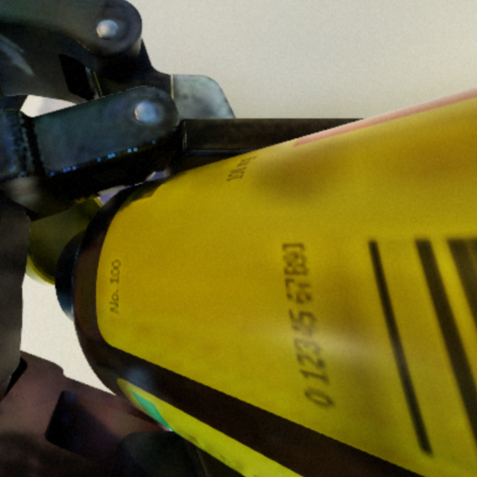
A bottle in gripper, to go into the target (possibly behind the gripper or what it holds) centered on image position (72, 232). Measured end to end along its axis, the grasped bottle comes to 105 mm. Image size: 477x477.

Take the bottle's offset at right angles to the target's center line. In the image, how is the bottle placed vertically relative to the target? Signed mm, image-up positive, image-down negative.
-15.0 mm
